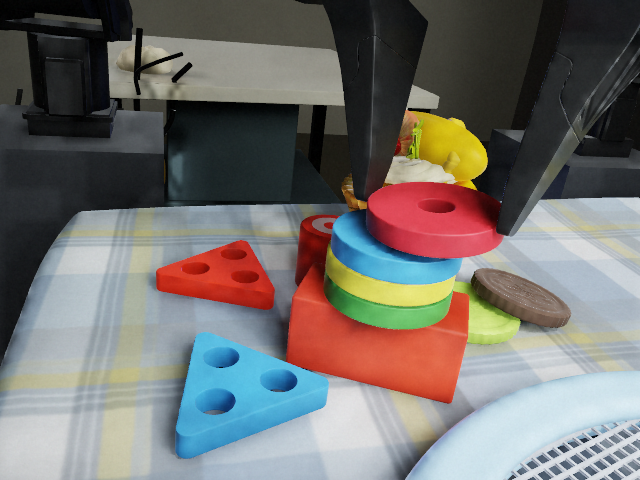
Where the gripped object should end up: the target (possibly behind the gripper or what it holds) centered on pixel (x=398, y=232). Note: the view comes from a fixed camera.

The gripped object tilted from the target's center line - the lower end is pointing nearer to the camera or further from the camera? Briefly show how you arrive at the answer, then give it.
Lower end at (433, 227)
10 mm back along its center line: (436, 198)
If it were straight, that would be at (439, 198)
The difference has a component of 0.5 px nearer to the camera
At about 0.99 px/mm, that's 0.5 / 0.99 = 0.5 mm
Its upper end leans asin(0.5 / 10) = 3° that way, so its lower end points further from the camera
Answer: Further

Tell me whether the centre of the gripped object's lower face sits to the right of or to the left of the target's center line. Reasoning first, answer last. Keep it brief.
Lower end at (433, 227), target at (398, 232)
Gap along the axis ≈ 4.0 mm
Pushed straight on, it lands at (431, 238)
Its miss has a component of 33.0 px to the right
Scale that way ≈ 3.07 px/mm
Offset = 33.0 / 3.07 = 10.7 mm
Answer: Right

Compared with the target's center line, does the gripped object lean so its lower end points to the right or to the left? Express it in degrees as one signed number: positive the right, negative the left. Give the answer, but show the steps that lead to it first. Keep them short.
Lower end at (433, 227)
10 mm back along its center line: (436, 198)
If it were straight, that would be at (439, 198)
The difference has a component of 2.5 px to the left
At about 3.2 px/mm, that's 2.5 / 3.2 = 0.8 mm
Its upper end leans asin(0.8 / 10) = 5° that way, so its lower end points to the right
Answer: 5
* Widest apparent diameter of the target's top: 134 px
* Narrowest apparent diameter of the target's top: 50 px
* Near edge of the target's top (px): (391, 259)
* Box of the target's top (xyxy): [332, 207, 465, 261]
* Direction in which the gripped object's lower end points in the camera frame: [-0.02, 0.90, 0.44]
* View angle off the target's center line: 68 deg
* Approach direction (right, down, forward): [-0.11, 0.91, 0.41]
